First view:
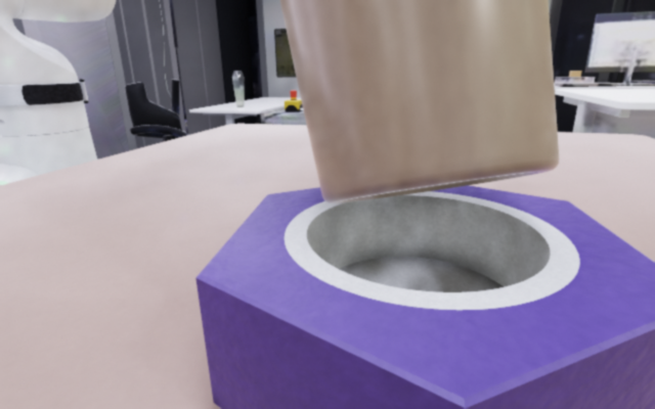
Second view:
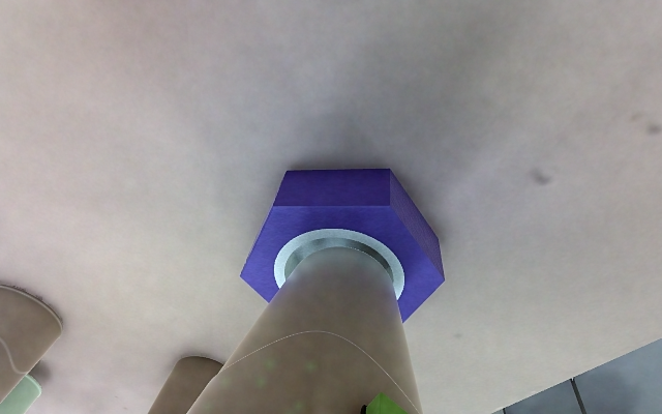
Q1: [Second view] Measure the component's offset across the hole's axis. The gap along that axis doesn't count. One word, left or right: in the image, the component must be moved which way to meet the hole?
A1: left
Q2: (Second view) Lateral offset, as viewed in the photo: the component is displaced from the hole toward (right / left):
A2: Right
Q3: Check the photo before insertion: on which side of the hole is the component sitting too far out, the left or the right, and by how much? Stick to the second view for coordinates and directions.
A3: The right, 3 mm
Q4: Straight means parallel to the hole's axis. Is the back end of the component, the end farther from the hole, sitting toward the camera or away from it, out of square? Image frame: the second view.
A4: Toward the camera
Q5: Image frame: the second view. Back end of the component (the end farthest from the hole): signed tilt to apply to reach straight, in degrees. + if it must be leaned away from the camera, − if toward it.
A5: 22°
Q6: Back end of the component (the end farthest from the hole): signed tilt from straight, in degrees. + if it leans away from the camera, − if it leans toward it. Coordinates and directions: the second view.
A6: -22°
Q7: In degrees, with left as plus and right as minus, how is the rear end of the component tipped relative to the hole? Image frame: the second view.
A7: +3°
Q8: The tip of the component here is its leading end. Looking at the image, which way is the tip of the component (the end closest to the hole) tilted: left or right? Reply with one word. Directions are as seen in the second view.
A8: right
